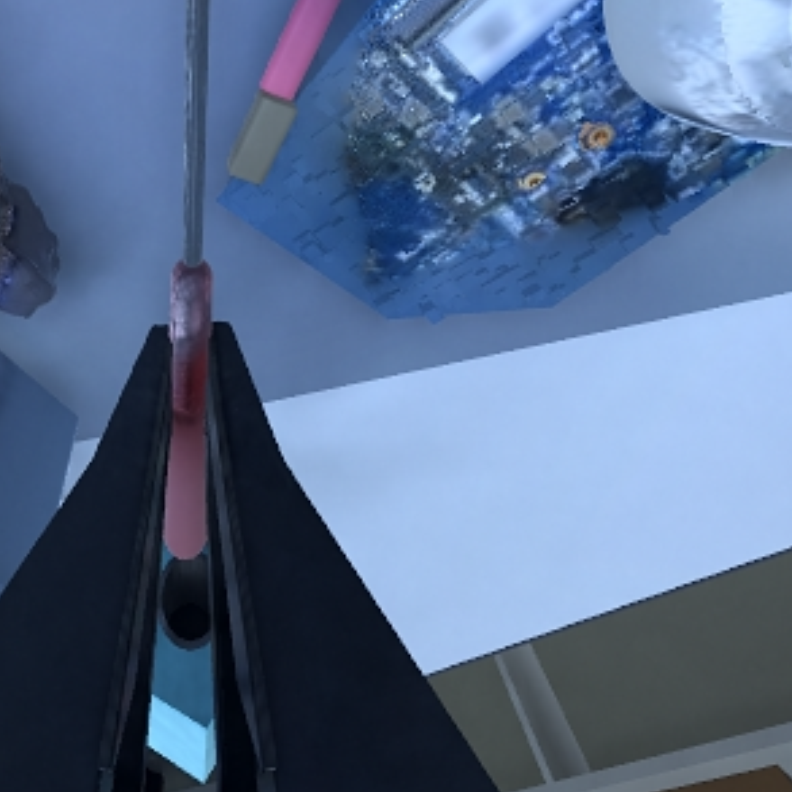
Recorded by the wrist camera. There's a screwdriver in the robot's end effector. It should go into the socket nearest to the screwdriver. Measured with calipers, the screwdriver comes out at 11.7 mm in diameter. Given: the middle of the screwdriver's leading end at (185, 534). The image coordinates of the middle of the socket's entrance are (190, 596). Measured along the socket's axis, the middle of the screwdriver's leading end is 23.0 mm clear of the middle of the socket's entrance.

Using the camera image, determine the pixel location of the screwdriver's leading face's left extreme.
(164, 534)
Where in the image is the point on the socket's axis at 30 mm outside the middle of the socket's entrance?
(192, 528)
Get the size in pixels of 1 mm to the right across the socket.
3.7
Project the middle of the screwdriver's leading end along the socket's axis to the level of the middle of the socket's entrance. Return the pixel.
(184, 585)
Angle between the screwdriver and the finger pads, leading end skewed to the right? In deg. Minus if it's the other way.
0
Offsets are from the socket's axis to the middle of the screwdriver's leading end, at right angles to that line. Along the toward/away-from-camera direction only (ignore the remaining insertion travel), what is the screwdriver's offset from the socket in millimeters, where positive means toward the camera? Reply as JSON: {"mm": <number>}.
{"mm": -2.0}
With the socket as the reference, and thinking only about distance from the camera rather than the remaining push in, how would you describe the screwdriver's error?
Further from the camera than the target
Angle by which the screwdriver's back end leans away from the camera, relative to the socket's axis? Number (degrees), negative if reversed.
+1
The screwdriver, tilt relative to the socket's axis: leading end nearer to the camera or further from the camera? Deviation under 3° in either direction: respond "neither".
neither
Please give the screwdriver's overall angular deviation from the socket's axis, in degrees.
1
